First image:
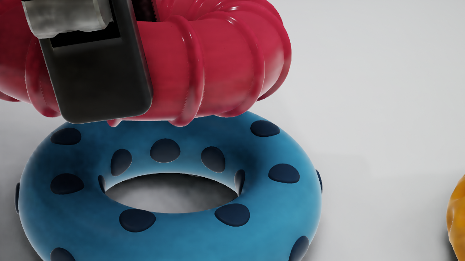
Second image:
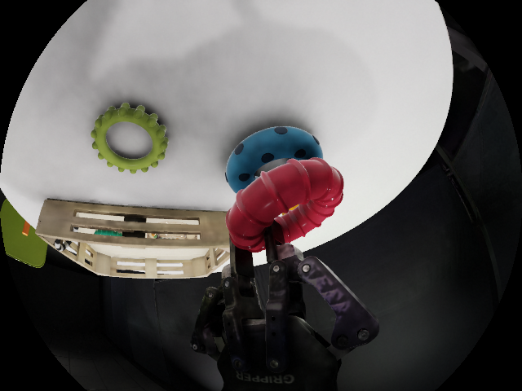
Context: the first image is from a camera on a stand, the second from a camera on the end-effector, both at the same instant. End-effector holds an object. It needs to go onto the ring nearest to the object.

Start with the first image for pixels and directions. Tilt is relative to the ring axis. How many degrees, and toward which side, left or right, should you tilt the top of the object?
3 degrees, left

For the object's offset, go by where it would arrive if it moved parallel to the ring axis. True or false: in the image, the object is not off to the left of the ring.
False

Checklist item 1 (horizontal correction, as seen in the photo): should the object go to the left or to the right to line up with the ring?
Right

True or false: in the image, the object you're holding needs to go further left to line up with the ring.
False

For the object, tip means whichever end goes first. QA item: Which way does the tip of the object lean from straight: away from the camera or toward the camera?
The tip leans 11° toward the camera.

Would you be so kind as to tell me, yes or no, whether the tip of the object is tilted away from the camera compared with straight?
No
